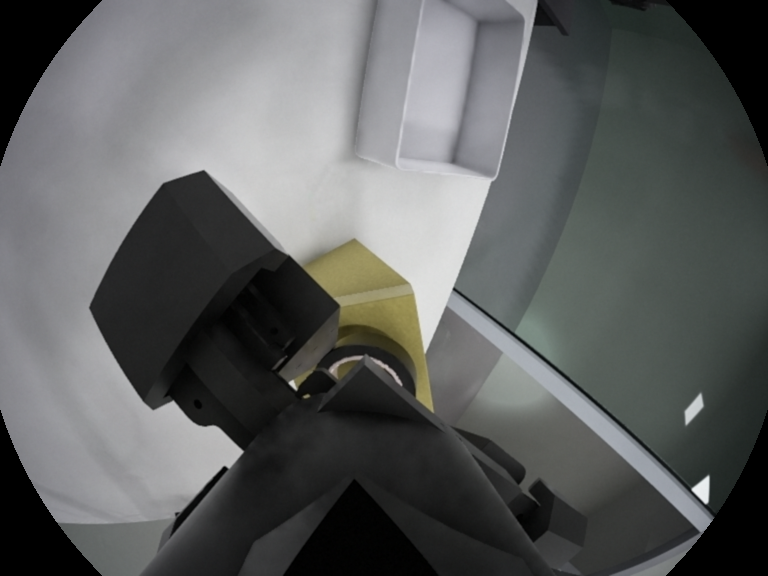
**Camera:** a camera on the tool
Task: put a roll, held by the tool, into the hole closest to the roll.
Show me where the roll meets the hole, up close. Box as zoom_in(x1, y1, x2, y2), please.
zoom_in(270, 270, 460, 460)
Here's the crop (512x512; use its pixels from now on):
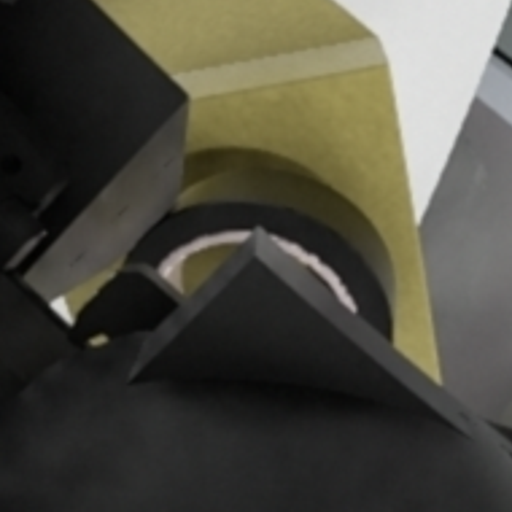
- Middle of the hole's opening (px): [237, 268]
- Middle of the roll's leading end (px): [268, 287]
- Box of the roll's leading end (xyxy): [146, 167, 396, 392]
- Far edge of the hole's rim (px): [218, 370]
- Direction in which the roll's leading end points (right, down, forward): [0.13, -0.14, 0.98]
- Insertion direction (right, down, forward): [0.03, -0.18, 0.98]
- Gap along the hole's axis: 4 mm
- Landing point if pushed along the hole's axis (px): [269, 279]
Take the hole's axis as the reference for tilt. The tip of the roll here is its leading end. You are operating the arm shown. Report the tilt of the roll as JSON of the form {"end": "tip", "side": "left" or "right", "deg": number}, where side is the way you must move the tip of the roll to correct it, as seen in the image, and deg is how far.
{"end": "tip", "side": "left", "deg": 7}
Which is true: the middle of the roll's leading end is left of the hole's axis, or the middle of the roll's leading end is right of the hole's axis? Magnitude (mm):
Right, 7 mm
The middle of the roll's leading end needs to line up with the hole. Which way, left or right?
Left
